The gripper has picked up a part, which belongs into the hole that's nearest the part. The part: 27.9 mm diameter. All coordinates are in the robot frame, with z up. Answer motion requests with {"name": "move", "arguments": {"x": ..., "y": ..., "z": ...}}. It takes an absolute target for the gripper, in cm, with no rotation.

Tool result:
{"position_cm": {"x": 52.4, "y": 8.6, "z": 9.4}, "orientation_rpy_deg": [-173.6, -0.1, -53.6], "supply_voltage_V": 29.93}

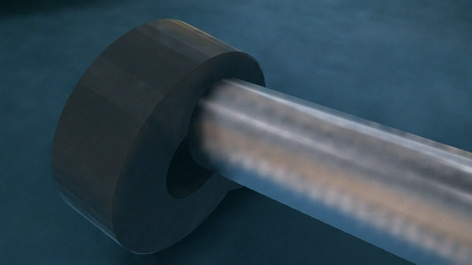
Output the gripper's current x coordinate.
52.4 cm
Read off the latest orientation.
[-173.6, -0.1, -53.6]
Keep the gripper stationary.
{"name": "move", "arguments": {"x": 52.4, "y": 8.6, "z": 9.4}}
